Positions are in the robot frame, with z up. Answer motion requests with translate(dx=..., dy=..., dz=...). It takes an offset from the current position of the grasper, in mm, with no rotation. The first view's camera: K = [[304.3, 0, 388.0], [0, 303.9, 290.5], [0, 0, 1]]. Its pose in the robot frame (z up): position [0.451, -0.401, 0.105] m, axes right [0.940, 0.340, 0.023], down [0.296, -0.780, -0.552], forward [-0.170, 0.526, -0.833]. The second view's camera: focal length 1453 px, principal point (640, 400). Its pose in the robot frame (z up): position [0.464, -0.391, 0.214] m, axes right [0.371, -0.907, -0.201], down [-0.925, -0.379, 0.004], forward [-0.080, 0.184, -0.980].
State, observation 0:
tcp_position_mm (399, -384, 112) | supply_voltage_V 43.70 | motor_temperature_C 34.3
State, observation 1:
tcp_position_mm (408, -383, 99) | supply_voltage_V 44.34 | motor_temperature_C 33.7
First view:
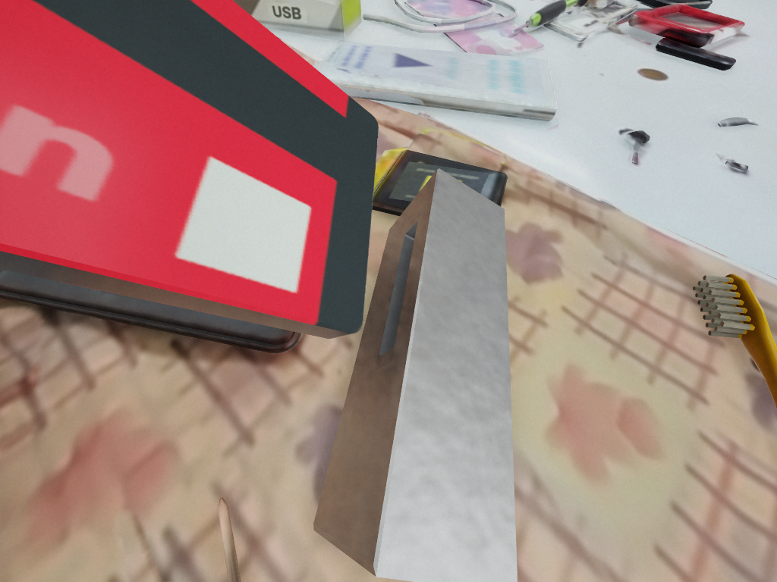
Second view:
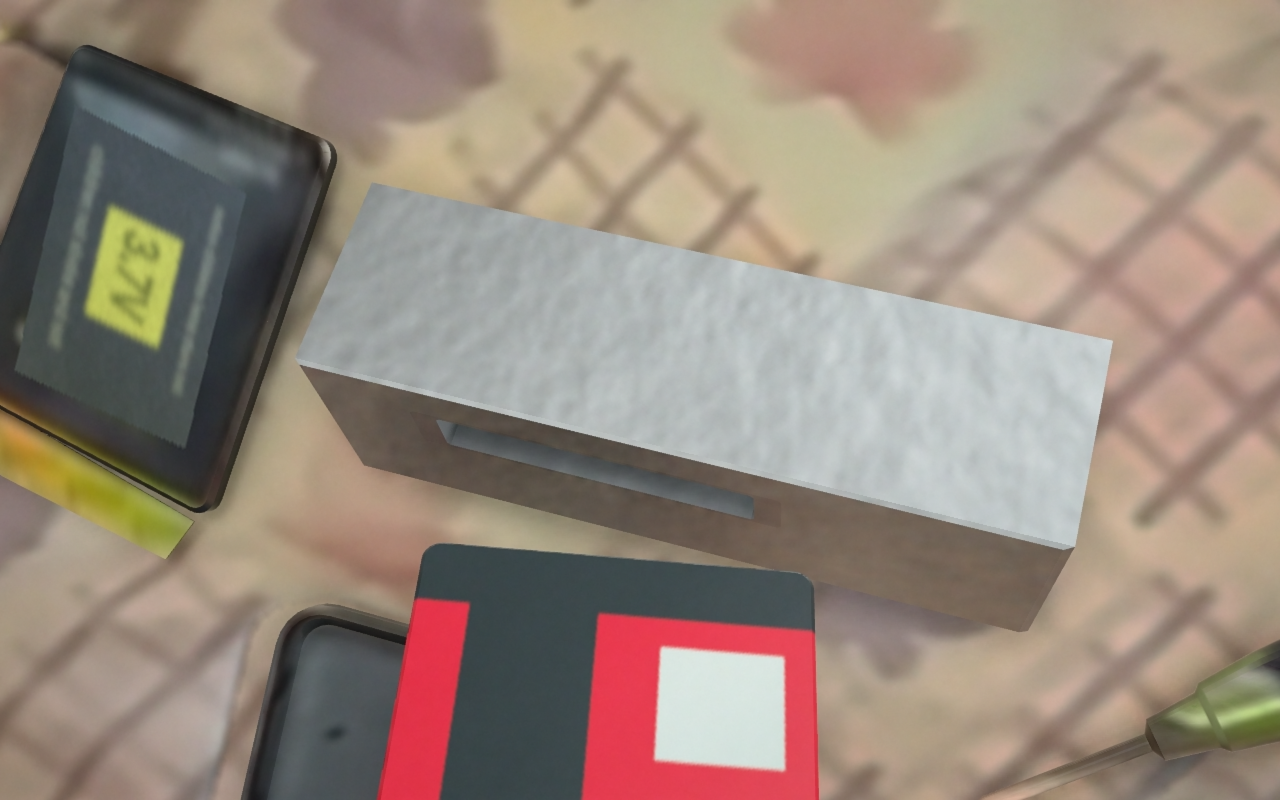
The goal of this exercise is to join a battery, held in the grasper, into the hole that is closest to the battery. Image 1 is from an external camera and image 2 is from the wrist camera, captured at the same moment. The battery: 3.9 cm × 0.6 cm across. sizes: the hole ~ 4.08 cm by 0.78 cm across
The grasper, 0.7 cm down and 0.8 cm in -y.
translate(dx=0, dy=-8, dz=-7)
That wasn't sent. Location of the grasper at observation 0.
(399, -384, 112)
